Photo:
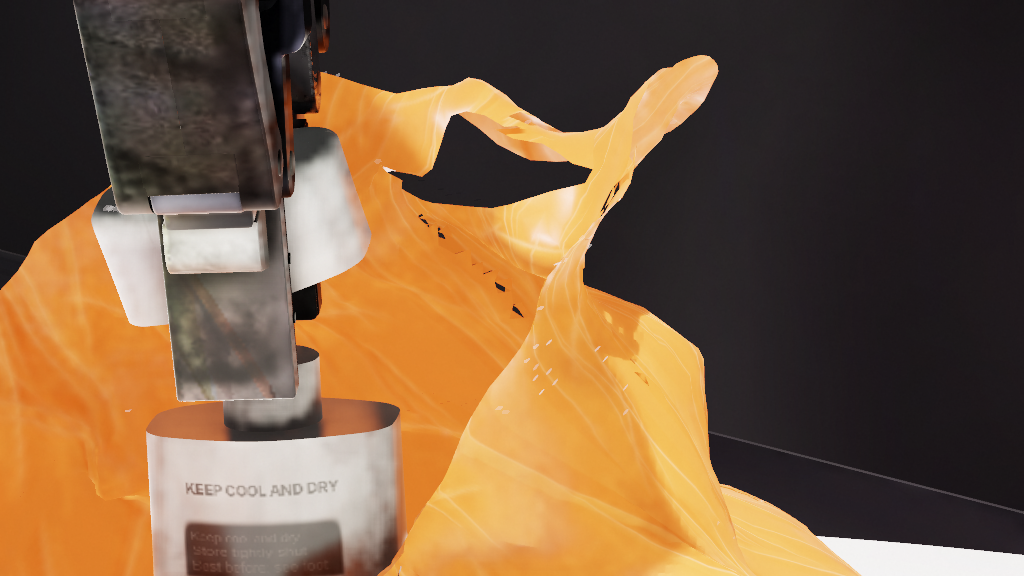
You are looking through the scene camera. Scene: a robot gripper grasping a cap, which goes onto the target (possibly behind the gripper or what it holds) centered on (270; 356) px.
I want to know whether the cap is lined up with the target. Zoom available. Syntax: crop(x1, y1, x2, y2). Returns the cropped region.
crop(30, 150, 380, 500)
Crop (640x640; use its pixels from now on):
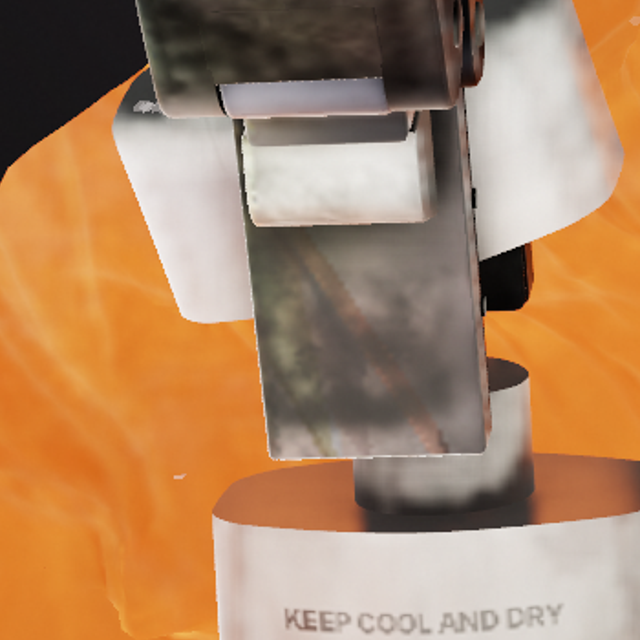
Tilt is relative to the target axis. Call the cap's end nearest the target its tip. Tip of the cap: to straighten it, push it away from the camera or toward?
Toward
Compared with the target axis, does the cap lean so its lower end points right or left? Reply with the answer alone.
Right
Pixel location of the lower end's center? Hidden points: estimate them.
[403, 233]
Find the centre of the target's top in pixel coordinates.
[438, 377]
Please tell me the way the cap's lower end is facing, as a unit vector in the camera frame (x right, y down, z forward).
[0.30, 0.89, 0.35]
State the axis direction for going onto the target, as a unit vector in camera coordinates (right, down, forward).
[0.04, 0.97, 0.22]
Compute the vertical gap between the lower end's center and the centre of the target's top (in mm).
14.6 mm
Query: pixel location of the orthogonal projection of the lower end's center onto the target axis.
[430, 231]
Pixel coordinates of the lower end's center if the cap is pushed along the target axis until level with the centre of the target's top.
[411, 378]
